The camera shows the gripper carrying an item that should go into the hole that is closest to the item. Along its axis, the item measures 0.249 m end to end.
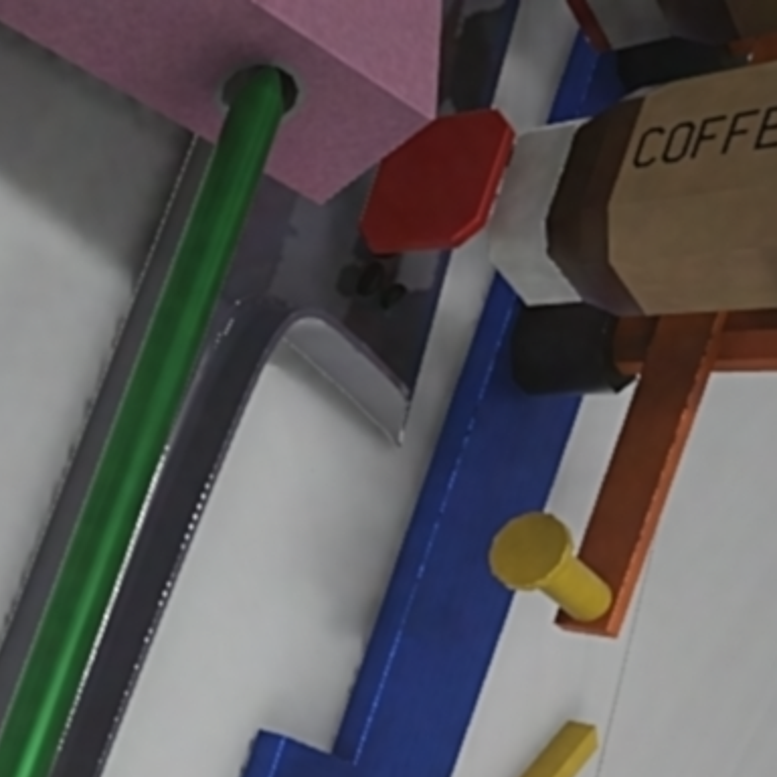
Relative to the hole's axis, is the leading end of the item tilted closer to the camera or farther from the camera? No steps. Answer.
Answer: Farther

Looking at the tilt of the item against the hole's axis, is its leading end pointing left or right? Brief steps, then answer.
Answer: Leading end at (270, 72)
50 mm back along its center line: (182, 315)
If it were straight, that would be at (247, 335)
The difference has a component of 66.2 px left
At about 6.15 px/mm, that's 66.2 / 6.15 = 10.8 mm
Its rear end leans asin(10.8 / 50) = 12° that way, so its leading end points right
So: Right

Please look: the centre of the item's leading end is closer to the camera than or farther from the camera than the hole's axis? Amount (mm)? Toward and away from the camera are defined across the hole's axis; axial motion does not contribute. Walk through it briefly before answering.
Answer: Leading end at (270, 72), hole at (259, 95)
Gap along the axis ≈ 3.1 mm
Pushed straight in, it lands at (271, 57)
Its miss has a component of 37.9 px closer to the camera
Scale that way ≈ 4.53 px/mm
Offset = 37.9 / 4.53 = 8.4 mm
So: 8.4 mm closer

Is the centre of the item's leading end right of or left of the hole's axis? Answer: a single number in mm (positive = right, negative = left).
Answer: 1.5
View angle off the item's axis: 45 deg
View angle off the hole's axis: 48 deg
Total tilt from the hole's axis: 13 deg
